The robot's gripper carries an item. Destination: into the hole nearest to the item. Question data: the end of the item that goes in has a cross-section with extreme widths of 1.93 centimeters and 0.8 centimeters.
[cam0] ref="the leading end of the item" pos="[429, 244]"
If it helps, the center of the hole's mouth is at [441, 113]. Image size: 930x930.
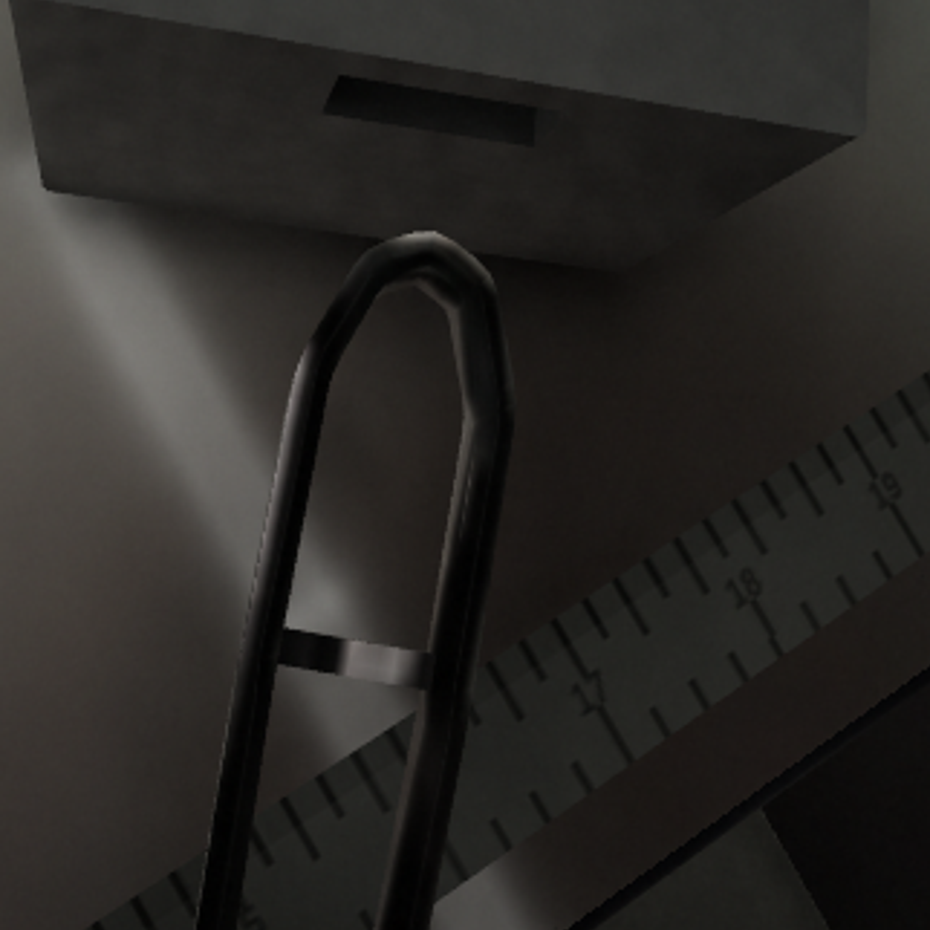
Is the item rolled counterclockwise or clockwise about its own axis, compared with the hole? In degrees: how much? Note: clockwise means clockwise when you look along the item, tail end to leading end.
counterclockwise, 4°
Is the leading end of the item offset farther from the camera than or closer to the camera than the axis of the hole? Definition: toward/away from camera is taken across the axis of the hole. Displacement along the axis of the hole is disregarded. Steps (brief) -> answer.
Leading end at [429, 244], hole at [441, 113]
Gap along the axis ≈ 13.7 mm
Pushed straight in, it lands at [441, 101]
Its miss has a component of 11.7 px closer to the camera
Scale that way ≈ 3.94 px/mm
Offset = 11.7 / 3.94 = 3.0 mm
=> closer
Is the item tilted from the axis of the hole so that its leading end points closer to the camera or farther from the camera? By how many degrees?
farther, 2°
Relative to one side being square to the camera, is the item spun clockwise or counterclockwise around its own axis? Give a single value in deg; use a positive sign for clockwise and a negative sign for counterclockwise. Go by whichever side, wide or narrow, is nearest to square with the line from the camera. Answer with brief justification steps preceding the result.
Across its leading end, its midline runs from [389, 235] to [470, 254]
Square to the camera, that would run from [388, 236] to [470, 252]
So it's rolled about 6° clockwise
=> +6
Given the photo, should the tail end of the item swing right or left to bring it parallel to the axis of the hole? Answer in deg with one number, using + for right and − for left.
+6
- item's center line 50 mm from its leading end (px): [314, 815]
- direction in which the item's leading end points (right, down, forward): [0.20, -0.96, 0.21]
